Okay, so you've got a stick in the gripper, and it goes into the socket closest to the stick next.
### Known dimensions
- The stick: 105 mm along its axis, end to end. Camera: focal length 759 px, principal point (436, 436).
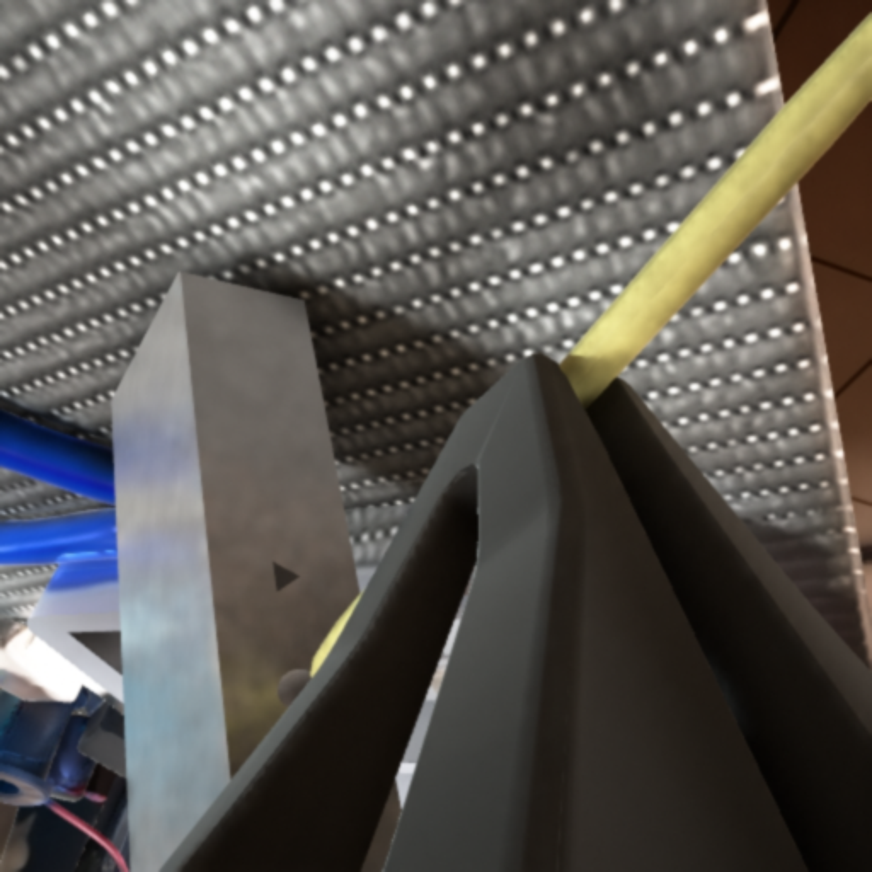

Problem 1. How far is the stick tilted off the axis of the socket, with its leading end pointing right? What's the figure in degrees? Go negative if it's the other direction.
-2
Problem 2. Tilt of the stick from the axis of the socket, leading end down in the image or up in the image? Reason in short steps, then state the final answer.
Leading end at (314, 674)
50 mm back along its center line: (532, 432)
If it were straight, that would be at (544, 528)
The difference has a component of 109.5 px up in the image
At about 7.96 px/mm, that's 109.5 / 7.96 = 13.8 mm
Its tail end leans asin(13.8 / 50) = 16° that way, so its leading end points down in the image
So: Down
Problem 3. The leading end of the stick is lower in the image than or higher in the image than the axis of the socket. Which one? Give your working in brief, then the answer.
Leading end at (314, 674), socket at (299, 689)
Gap along the axis ≈ 4.8 mm
Pushed straight in, it lands at (299, 684)
Its miss has a component of 4.9 px up in the image
Scale that way ≈ 6.87 px/mm
Offset = 4.9 / 6.87 = 0.7 mm
So: Higher
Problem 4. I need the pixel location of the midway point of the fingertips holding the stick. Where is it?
(541, 399)
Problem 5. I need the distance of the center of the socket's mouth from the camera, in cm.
11.8 cm
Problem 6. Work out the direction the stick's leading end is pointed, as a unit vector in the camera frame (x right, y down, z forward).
[-0.56, 0.69, 0.46]
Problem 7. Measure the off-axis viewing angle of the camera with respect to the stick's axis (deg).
44 degrees
